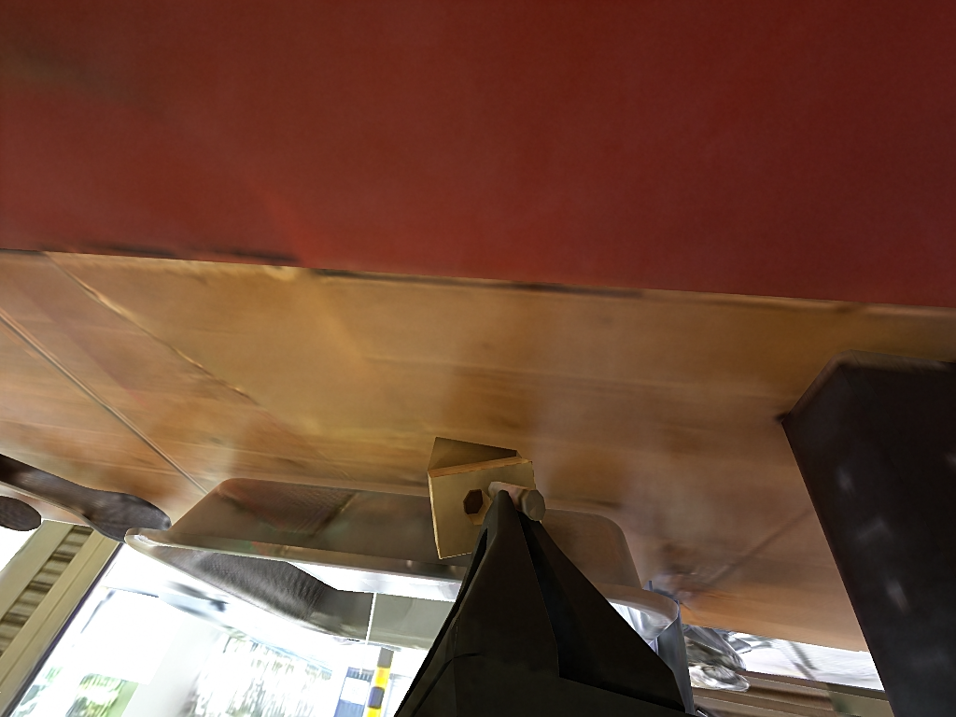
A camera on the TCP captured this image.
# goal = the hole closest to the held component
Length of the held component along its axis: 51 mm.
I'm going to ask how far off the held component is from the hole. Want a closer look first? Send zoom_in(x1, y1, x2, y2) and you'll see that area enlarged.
zoom_in(440, 410, 570, 540)
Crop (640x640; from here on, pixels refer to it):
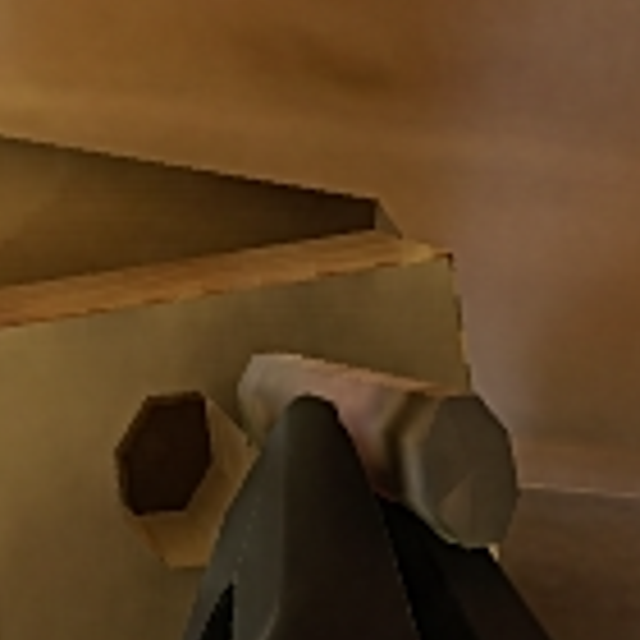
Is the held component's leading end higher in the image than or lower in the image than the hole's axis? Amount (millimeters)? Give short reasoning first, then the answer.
Leading end at (272, 406), hole at (186, 479)
Gap along the axis ≈ 5.2 mm
Pushed straight in, it lands at (260, 397)
Its miss has a component of 79.4 px toward the top of the picture
Scale that way ≈ 11.78 px/mm
Offset = 79.4 / 11.78 = 6.7 mm
=> 6.7 mm higher
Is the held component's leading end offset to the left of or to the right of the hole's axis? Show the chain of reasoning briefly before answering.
Leading end at (272, 406), hole at (186, 479)
Gap along the axis ≈ 5.2 mm
Pushed straight in, it lands at (260, 397)
Its miss has a component of 74.8 px to the right
Scale that way ≈ 11.08 px/mm
Offset = 74.8 / 11.08 = 6.8 mm
=> right
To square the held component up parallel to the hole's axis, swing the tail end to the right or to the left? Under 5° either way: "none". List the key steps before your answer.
Leading end at (272, 406)
50 mm back along its center line: (472, 469)
If it were straight, that would be at (428, 527)
The difference has a component of 46.1 px to the right
At about 15.2 px/mm, that's 46.1 / 15.2 = 3.0 mm
Its tail end leans asin(3.0 / 50) = 3° that way, so its leading end points to the left
=> none
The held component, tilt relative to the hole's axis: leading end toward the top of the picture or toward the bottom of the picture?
down
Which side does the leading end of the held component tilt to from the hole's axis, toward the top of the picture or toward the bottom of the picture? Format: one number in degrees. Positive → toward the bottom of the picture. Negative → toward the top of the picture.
4
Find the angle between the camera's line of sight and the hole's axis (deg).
14
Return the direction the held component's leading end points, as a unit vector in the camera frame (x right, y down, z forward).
[-0.22, 0.22, 0.95]
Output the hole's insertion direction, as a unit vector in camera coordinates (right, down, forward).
[-0.16, 0.16, 0.97]
